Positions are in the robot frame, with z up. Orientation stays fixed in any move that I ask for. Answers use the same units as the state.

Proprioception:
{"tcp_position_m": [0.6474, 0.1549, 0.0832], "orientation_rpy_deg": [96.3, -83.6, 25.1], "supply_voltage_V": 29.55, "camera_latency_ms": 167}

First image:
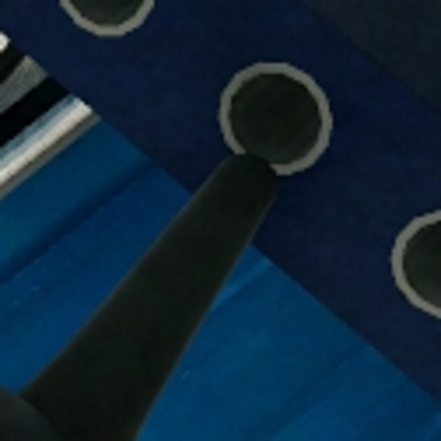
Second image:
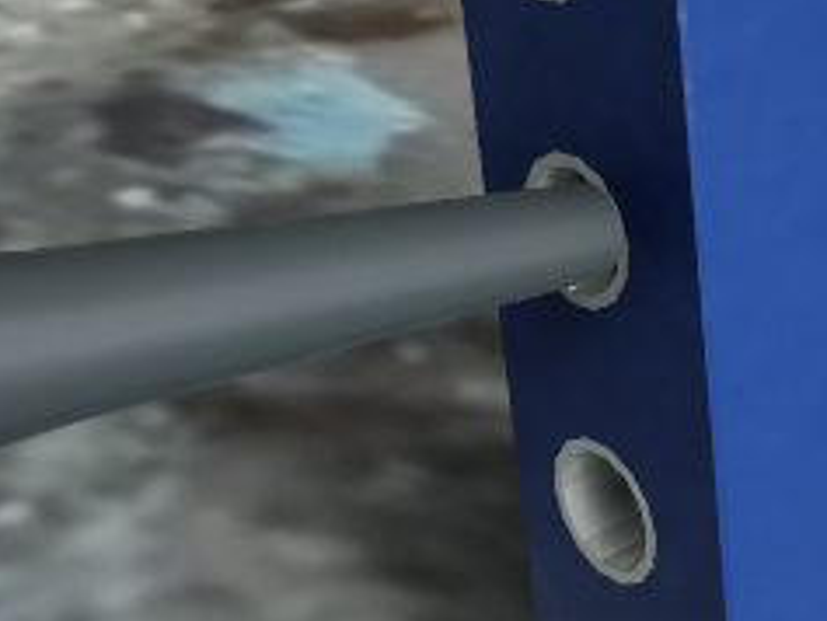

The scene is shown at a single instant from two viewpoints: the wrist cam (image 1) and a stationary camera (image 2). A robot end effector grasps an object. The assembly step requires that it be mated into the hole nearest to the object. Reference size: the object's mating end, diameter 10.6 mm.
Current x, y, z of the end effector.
[0.6474, 0.1549, 0.0832]
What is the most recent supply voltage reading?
29.55 V
